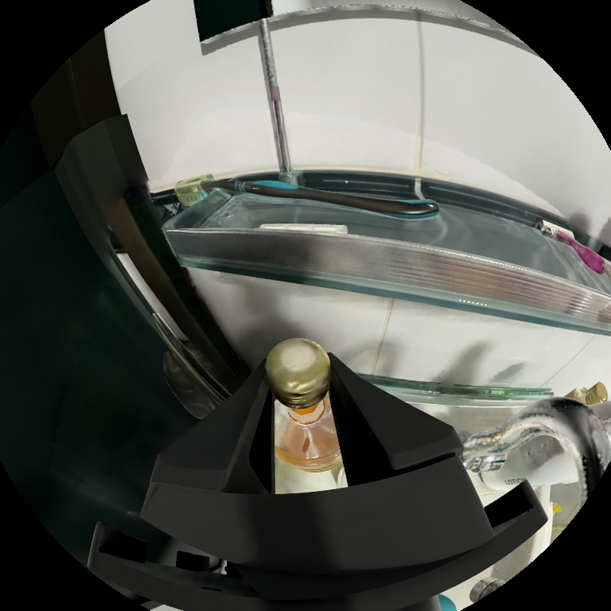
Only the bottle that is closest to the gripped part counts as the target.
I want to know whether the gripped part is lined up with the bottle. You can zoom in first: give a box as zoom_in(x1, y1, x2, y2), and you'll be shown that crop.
zoom_in(250, 330, 370, 450)
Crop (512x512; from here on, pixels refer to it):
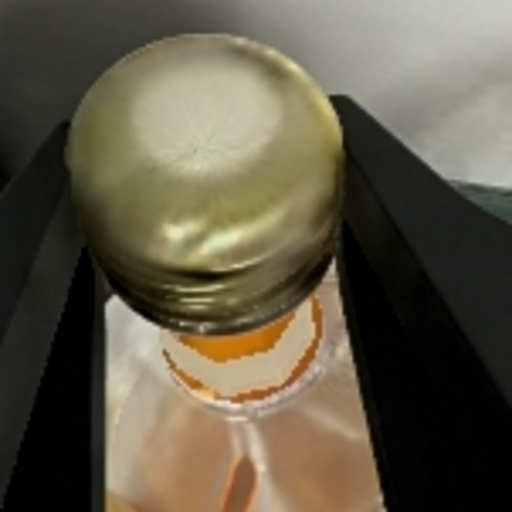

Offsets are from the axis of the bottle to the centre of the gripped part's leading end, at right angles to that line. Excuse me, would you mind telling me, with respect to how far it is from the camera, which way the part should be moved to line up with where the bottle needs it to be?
Farther from the camera

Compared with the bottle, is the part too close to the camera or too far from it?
Too close

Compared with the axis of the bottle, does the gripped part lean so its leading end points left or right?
left

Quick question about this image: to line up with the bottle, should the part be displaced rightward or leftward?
It should be displaced leftward.

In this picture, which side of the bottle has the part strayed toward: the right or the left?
It has strayed toward the right.

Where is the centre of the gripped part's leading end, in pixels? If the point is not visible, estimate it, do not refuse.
(214, 218)

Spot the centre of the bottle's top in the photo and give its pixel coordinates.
(229, 294)

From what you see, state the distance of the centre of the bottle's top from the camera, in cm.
14.7 cm

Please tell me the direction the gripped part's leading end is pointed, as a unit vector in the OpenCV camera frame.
[0.01, 0.64, 0.77]

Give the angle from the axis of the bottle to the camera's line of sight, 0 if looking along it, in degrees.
20.6

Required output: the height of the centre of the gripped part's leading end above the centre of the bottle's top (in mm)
32.4

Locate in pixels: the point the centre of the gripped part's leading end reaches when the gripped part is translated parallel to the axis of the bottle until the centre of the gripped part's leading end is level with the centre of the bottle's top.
(243, 308)

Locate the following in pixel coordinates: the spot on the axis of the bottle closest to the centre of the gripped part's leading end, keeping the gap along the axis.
(198, 201)
